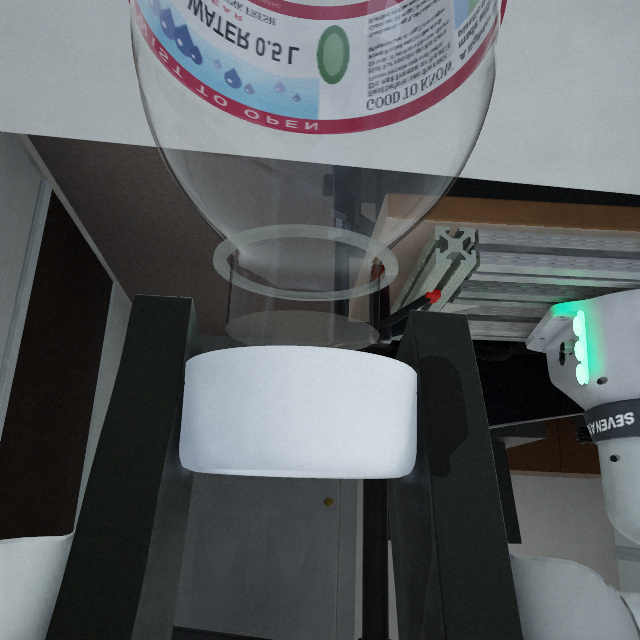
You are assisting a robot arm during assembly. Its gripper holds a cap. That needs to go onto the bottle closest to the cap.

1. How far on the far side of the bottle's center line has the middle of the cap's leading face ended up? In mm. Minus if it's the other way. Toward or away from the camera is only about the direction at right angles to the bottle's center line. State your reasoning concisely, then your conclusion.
Leading end at (300, 374), bottle at (302, 334)
Gap along the axis ≈ 8.5 mm
Pushed straight on, it lands at (303, 307)
Its miss has a component of 27.0 px towards the camera
Scale that way ≈ 2.2 px/mm
Offset = 27.0 / 2.2 = 12.3 mm
Answer: -12.3
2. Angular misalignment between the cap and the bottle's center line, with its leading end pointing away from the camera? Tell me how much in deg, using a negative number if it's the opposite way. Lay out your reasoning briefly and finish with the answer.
Leading end at (300, 374)
10 mm back along its center line: (297, 458)
If it were straight, that would be at (296, 458)
The difference has a component of 0.1 px away from the camera
At about 0.63 px/mm, that's 0.1 / 0.63 = 0.2 mm
Its back end leans asin(0.2 / 10) = 1° that way, so its leading end points towards the camera
Answer: -1
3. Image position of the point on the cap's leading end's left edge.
(182, 369)
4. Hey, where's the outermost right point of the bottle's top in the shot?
(379, 338)
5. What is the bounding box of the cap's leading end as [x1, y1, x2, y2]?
[180, 344, 418, 394]
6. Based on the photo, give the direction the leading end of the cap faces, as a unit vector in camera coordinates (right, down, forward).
[0.03, -0.96, 0.29]
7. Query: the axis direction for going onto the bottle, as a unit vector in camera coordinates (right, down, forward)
[0.04, -0.95, 0.30]
